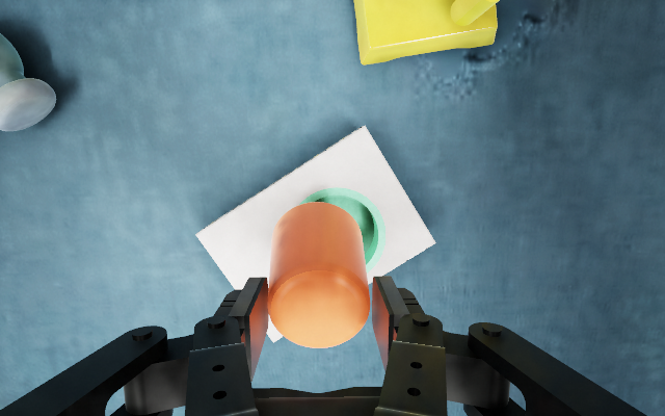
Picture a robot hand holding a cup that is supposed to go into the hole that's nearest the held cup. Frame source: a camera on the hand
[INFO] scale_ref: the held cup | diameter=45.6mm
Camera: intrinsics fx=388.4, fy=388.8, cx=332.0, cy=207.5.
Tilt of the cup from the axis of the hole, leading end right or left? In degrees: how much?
0°

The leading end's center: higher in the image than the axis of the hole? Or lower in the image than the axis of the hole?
higher

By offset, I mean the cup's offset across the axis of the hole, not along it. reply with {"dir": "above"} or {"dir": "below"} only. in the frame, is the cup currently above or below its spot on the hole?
{"dir": "above"}

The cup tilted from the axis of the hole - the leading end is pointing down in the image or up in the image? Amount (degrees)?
up, 15°
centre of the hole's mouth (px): (336, 236)
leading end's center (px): (317, 242)
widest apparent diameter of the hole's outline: 84 px
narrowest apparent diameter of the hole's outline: 81 px
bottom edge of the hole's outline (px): (336, 277)
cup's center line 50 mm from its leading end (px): (315, 306)
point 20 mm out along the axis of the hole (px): (338, 246)

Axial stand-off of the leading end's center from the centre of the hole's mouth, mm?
Hard to tell from nearly end-on: roughly 13 to 35 mm. A look from the side would help.
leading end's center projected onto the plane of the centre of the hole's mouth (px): (317, 235)
